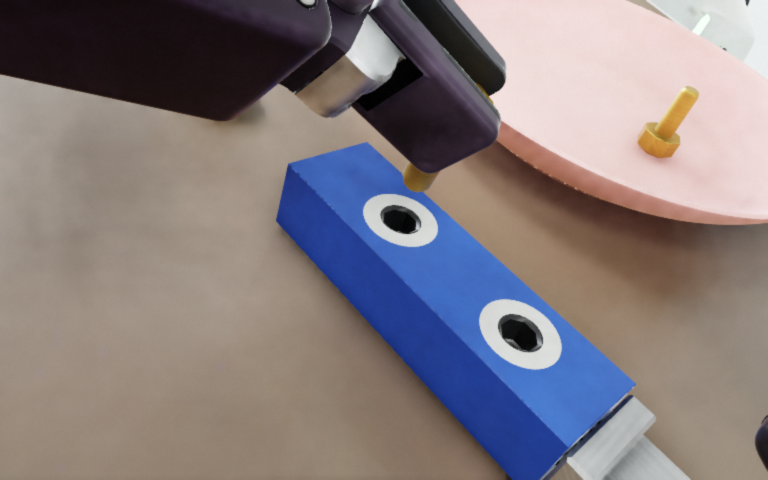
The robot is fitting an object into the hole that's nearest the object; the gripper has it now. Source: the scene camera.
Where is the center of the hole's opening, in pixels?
(401, 219)
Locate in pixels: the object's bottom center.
(414, 183)
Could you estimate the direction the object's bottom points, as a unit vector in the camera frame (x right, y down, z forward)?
[-0.33, 0.54, 0.77]
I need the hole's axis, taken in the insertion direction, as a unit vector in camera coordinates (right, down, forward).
[-0.26, 0.71, 0.65]
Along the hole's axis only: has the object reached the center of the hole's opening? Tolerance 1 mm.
No
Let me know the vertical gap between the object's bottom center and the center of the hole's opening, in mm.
12.4 mm
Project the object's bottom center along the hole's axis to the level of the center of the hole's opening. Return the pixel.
(400, 218)
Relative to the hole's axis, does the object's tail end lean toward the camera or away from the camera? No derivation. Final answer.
Toward
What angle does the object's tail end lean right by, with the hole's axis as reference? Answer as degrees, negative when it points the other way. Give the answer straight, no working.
7
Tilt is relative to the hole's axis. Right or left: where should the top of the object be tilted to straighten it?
left
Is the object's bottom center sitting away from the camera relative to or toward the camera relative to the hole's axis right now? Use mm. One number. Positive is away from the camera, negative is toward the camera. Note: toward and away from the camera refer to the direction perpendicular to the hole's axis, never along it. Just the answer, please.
0.3
